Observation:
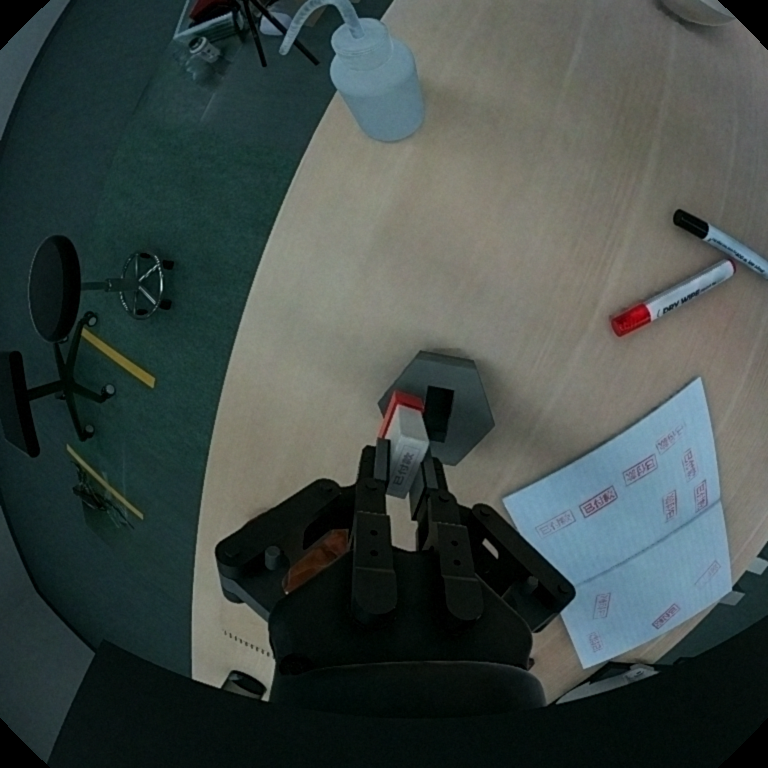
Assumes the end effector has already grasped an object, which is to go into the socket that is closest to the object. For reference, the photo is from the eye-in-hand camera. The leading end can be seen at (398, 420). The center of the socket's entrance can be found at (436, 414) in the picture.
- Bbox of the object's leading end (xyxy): [375, 389, 421, 448]
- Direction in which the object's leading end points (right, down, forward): [0.00, -0.27, 0.96]
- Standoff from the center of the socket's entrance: 12.9 mm
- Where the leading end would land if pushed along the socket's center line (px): (400, 413)
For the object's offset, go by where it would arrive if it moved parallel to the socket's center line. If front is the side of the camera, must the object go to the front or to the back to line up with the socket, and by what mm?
To the front, 6.6 mm.
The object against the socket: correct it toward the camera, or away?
toward the camera
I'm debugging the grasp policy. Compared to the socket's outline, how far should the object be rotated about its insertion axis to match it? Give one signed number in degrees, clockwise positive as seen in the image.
-11°
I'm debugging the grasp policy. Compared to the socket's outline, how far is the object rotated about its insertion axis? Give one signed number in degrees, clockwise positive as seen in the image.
11°
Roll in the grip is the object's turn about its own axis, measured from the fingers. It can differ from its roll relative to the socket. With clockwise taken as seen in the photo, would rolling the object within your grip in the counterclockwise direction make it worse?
No
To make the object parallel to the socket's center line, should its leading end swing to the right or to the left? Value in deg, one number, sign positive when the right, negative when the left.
11
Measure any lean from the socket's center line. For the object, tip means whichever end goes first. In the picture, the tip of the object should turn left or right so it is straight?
right
